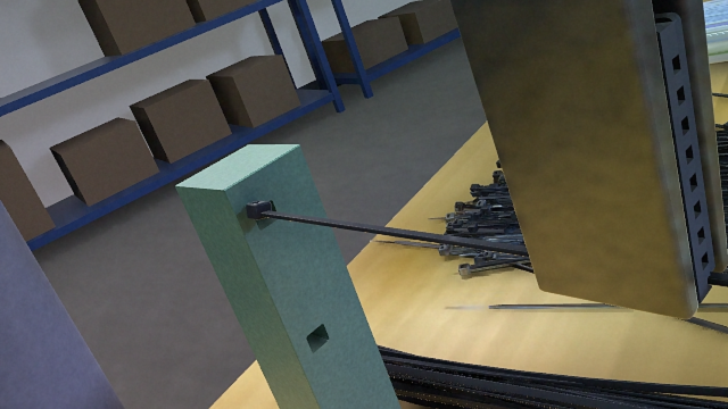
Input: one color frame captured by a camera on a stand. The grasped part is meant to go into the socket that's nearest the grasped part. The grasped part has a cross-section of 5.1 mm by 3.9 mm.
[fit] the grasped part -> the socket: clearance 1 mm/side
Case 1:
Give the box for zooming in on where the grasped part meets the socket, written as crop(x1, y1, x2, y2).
crop(190, 140, 310, 260)
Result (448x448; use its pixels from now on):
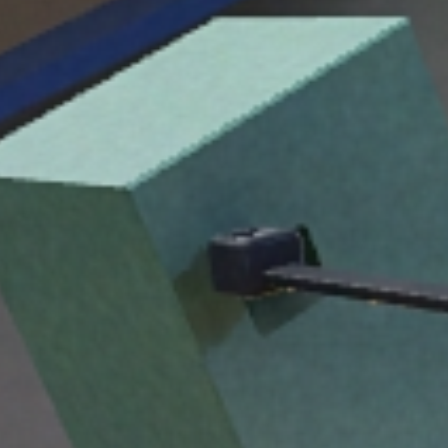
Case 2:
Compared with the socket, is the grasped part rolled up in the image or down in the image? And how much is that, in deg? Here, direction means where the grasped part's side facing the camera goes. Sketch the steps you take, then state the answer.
Across its leading end, its midline runs from (232, 231) to (239, 285)
Matched to the socket, that would run from (225, 234) to (245, 282)
So it's rolled about 17° up in the image
Answer: up, 17 deg
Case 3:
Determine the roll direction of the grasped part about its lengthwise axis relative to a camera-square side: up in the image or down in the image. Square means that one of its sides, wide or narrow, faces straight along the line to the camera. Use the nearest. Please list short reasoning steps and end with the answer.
Across its leading end, its midline runs from (232, 231) to (239, 285)
Square to the camera, that would run from (239, 231) to (231, 285)
So it's rolled about 19° down in the image
Answer: down
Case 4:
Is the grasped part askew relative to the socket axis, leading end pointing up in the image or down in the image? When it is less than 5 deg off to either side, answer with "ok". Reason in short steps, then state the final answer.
Leading end at (235, 258)
10 mm back along its center line: (317, 269)
If it were straight, that would be at (318, 268)
The difference has a component of 2.0 px down in the image
At about 14.77 px/mm, that's 2.0 / 14.77 = 0.1 mm
Its tail end leans asin(0.1 / 10) = 1° that way, so its leading end points up in the image
Answer: ok
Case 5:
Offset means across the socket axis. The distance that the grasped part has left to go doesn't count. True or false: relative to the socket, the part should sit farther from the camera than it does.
True
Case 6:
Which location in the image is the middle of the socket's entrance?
(282, 280)
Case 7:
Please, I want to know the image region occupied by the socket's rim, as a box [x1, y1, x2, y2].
[229, 221, 333, 340]
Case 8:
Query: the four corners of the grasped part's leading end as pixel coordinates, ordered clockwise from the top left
(201, 238), (262, 224), (269, 277), (208, 293)
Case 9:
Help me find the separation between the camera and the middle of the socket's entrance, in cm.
18.5 cm
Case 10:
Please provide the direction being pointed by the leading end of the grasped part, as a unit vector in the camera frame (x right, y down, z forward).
[-0.67, -0.07, 0.74]
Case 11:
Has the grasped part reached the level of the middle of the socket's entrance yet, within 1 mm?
yes
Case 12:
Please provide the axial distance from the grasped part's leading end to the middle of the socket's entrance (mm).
0.5 mm
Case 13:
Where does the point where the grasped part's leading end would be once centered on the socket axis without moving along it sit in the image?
(286, 280)
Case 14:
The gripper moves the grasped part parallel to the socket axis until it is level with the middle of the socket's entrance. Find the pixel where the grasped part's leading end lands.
(232, 258)
